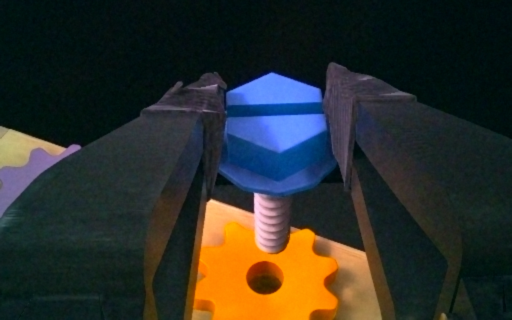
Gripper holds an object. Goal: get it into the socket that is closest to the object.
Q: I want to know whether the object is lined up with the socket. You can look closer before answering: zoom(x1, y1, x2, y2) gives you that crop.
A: zoom(120, 50, 390, 320)
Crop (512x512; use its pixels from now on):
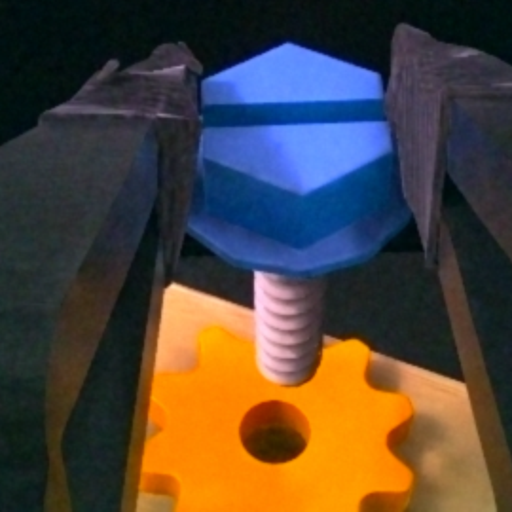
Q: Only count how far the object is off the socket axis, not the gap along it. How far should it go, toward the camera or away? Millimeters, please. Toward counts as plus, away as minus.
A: -3.3 mm
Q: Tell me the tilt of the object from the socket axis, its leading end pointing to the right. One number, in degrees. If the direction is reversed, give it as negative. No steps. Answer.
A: 1
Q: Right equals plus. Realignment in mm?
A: -1.9 mm
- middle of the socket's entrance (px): [275, 431]
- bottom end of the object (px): [288, 359]
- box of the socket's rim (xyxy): [239, 400, 310, 463]
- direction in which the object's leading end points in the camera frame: [0.01, 0.64, 0.77]
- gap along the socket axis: 3.05 cm
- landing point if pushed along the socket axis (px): [284, 446]
